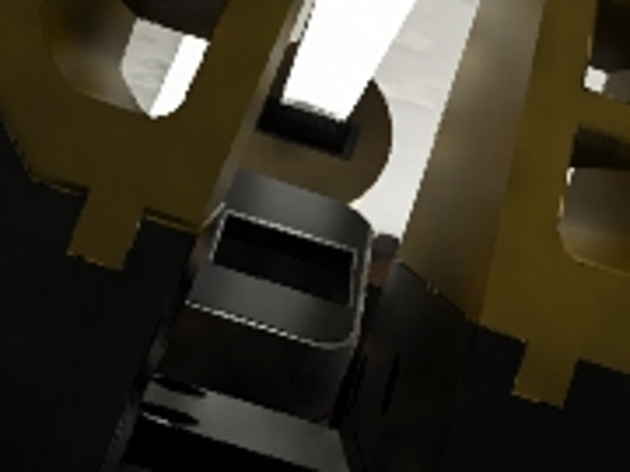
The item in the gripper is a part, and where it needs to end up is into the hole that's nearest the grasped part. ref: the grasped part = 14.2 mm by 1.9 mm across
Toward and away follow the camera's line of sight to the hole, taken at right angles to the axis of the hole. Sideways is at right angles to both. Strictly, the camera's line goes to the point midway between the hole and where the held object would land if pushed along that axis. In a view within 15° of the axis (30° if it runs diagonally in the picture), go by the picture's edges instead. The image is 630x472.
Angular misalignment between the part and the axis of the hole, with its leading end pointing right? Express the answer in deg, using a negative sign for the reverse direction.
0
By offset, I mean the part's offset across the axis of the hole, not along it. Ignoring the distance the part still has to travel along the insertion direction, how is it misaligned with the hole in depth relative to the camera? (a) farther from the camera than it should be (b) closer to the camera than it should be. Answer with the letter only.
a
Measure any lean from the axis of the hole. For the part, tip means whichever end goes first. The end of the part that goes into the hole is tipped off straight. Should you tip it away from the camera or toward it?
toward
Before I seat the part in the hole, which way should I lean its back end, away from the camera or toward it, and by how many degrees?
Away from the camera, by 6 degrees.
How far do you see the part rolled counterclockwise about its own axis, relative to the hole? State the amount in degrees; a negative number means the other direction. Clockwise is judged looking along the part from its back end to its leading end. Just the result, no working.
1
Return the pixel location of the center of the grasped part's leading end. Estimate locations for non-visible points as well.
(313, 107)
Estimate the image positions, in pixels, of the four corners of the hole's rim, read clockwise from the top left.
(264, 97), (351, 125), (342, 155), (254, 128)
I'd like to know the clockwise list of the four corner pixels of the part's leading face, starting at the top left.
(282, 94), (347, 113), (345, 121), (279, 102)
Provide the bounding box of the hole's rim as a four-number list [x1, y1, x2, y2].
[254, 97, 351, 155]
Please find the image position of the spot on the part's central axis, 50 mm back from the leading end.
(344, 42)
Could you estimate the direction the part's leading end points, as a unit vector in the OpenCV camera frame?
[-0.21, 0.23, 0.95]
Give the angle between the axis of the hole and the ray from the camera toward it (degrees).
19°
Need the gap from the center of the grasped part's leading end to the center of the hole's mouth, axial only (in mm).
8.6 mm
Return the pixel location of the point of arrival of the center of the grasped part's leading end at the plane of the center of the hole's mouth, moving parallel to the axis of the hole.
(307, 120)
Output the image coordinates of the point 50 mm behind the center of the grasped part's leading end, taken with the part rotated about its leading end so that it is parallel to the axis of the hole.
(356, 18)
